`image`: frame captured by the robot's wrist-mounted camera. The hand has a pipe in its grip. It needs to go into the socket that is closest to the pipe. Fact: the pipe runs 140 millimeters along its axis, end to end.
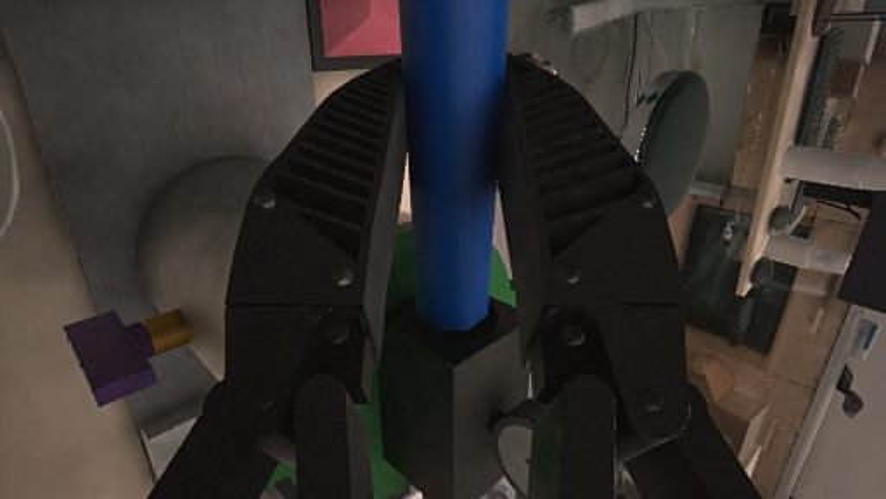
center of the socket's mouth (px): (453, 315)
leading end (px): (452, 306)
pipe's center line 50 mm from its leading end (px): (453, 170)
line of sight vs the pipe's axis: 44°
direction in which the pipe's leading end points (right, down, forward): [0.01, 0.77, 0.63]
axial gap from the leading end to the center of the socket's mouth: 5 mm
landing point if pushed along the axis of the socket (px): (452, 320)

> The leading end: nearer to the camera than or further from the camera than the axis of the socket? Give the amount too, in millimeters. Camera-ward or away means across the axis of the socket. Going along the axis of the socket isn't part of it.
nearer, 3 mm

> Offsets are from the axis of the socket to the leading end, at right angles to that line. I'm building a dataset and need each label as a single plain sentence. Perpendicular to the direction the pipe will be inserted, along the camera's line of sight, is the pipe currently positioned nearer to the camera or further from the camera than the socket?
It is positioned nearer to the camera.

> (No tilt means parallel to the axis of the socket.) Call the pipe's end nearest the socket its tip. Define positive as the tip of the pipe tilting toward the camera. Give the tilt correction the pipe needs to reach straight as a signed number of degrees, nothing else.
15
